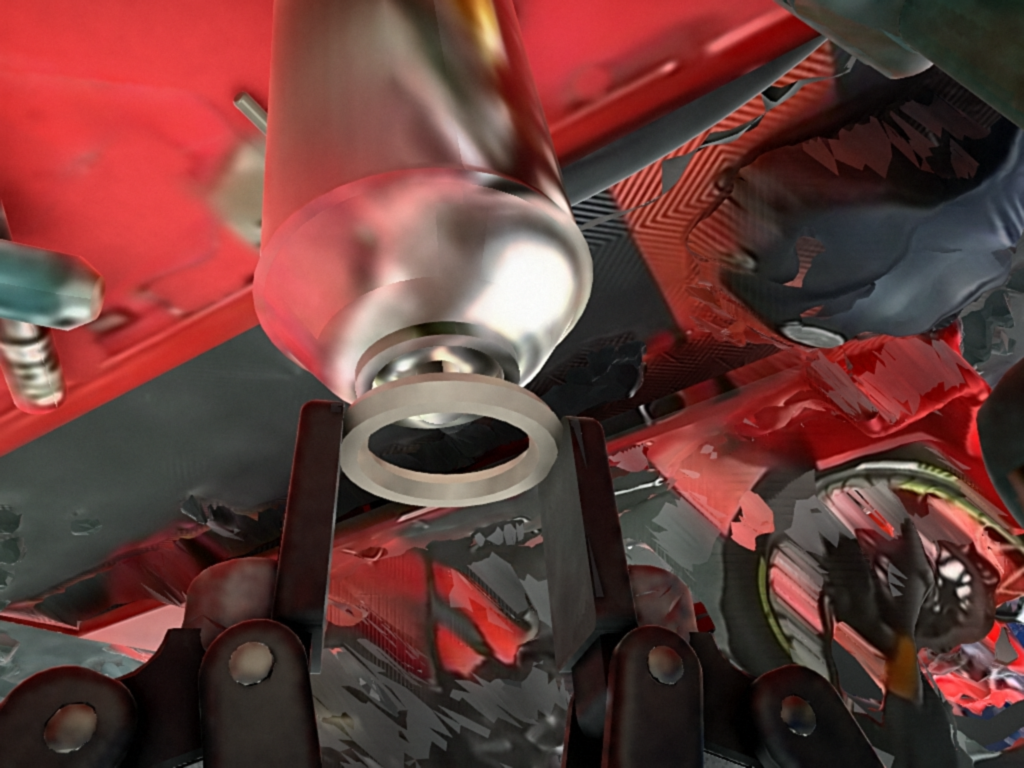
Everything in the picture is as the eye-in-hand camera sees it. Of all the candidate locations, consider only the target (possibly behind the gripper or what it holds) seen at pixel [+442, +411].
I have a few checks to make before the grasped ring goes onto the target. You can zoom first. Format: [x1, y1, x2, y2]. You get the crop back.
[310, 310, 610, 610]
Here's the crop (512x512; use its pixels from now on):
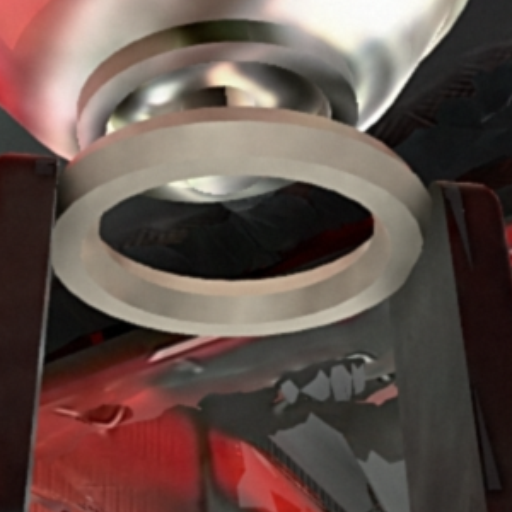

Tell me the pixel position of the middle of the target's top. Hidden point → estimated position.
(225, 173)

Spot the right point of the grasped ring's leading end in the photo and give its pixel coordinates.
(426, 203)

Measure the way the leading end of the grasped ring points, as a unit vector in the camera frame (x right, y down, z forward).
[-0.05, -0.82, 0.57]

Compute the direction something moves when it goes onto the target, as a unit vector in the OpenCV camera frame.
[-0.15, -0.82, 0.55]

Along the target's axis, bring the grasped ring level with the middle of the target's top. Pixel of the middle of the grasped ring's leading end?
(235, 189)

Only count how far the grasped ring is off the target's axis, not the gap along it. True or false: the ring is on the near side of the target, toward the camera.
False

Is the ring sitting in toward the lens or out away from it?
out

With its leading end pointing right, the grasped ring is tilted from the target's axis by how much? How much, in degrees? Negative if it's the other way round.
6

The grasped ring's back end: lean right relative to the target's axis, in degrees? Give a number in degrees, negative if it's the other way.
-6

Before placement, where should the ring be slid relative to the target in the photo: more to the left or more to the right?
It should be slid more to the left.

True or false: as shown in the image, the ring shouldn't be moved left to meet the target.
False

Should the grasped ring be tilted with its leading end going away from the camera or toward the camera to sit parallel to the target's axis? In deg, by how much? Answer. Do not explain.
Toward, 1 degree

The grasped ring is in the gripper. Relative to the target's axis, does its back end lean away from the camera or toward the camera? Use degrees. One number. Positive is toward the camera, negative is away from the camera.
1
